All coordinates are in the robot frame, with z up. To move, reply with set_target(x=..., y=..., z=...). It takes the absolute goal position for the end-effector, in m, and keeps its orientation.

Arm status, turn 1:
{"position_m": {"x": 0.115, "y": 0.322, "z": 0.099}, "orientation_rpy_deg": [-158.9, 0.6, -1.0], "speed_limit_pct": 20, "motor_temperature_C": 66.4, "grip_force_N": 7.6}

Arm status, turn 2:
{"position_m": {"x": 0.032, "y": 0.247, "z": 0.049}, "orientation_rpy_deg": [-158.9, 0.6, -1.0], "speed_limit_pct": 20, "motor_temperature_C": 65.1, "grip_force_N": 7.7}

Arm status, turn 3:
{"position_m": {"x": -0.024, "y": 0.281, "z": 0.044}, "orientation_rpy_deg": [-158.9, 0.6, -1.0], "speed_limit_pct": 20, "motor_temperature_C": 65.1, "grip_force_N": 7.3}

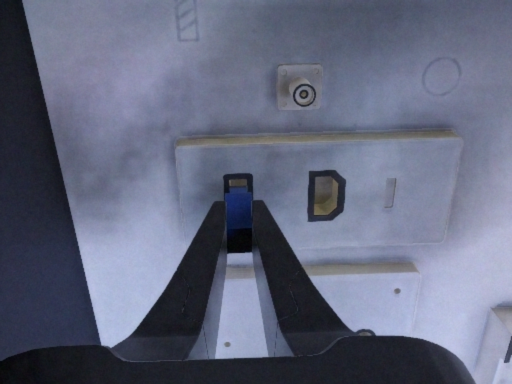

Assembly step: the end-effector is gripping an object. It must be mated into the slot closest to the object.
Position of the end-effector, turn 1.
{"x": 0.115, "y": 0.322, "z": 0.099}
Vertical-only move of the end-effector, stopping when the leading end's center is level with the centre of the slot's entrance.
set_target(x=-0.024, y=0.281, z=0.032)
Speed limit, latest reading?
20%
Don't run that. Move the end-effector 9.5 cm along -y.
set_target(x=-0.024, y=0.186, z=0.044)
